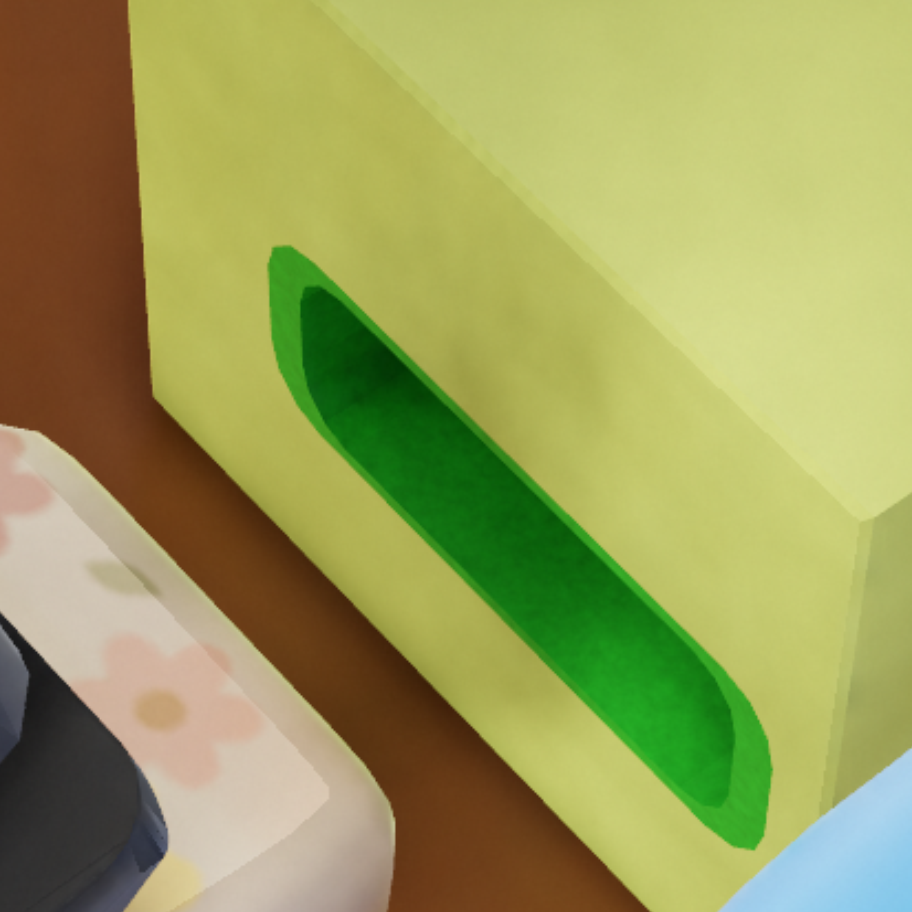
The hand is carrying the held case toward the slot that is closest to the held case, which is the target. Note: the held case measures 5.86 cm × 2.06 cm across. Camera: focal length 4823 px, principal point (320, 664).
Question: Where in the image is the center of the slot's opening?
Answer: (509, 543)
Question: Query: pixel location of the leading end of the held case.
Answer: (219, 656)
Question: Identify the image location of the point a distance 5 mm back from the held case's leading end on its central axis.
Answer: (171, 684)
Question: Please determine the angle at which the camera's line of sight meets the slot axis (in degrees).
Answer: 67°
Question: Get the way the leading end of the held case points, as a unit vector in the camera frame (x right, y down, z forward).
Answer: [0.78, -0.45, 0.45]
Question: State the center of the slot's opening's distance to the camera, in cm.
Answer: 42.2 cm
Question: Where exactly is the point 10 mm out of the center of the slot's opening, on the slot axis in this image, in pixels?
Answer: (420, 602)
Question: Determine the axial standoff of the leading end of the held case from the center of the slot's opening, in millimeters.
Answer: 33.4 mm
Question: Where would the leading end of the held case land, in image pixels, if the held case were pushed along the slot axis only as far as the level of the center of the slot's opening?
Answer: (533, 453)
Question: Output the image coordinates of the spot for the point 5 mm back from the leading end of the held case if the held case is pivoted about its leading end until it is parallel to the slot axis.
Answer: (170, 688)
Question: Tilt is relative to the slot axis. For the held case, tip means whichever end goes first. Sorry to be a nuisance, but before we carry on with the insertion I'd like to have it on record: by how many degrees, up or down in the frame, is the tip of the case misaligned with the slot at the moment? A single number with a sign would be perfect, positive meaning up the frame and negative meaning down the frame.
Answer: -3°
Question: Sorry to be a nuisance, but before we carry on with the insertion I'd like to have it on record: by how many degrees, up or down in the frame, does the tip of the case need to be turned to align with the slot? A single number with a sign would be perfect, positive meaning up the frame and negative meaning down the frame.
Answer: +3°
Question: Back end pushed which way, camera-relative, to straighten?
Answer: Away from the camera.
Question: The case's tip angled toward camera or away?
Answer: away
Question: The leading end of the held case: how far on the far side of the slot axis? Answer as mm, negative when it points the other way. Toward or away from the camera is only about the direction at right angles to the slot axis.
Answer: -15.2
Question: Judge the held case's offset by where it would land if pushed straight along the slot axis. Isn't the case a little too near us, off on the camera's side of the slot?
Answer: Yes
